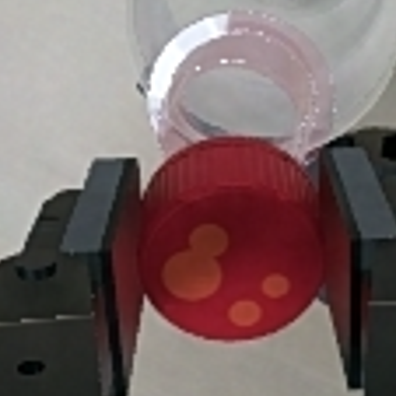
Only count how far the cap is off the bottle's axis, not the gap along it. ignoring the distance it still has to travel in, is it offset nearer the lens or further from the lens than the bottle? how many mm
further from the lens, 13 mm

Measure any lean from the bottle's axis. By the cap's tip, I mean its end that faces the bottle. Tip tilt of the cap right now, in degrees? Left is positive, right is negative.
+7°

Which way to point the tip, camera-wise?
Away from the camera.

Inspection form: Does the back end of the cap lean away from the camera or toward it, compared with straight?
The back end leans 3° away from the camera.
